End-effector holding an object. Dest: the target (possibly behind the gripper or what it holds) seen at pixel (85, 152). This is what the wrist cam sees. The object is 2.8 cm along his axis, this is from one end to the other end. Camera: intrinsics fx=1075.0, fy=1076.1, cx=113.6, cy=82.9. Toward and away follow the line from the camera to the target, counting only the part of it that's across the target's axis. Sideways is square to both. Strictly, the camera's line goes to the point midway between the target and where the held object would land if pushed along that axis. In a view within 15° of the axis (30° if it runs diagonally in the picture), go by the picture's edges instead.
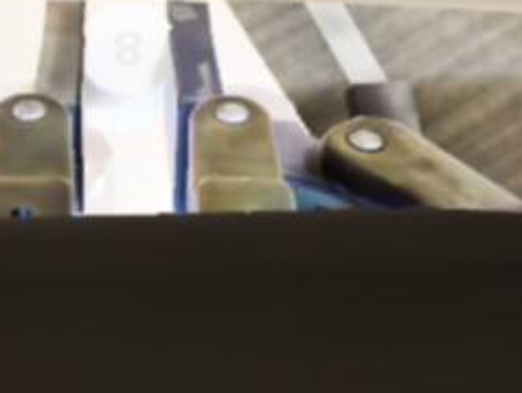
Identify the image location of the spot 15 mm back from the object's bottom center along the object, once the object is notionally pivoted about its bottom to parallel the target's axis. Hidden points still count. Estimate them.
x=138, y=63
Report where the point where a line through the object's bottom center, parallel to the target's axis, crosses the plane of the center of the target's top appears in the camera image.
x=78, y=167
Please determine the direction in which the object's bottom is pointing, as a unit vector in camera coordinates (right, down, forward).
[-0.02, 0.25, 0.97]
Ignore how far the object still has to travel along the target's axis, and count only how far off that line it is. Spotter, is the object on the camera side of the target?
Yes
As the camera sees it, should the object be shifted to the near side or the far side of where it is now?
the far side
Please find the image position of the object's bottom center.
x=123, y=88
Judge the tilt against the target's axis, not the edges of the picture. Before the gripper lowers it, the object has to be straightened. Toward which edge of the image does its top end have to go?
Right
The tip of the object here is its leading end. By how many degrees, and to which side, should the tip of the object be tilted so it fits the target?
6° to the left
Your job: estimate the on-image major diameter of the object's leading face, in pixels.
91
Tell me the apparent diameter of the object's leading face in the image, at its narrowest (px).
88
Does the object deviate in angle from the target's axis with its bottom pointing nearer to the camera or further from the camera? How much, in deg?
7° further
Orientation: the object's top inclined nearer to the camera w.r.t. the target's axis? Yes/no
Yes
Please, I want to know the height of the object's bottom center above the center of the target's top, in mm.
65.1
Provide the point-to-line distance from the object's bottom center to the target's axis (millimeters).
4.4
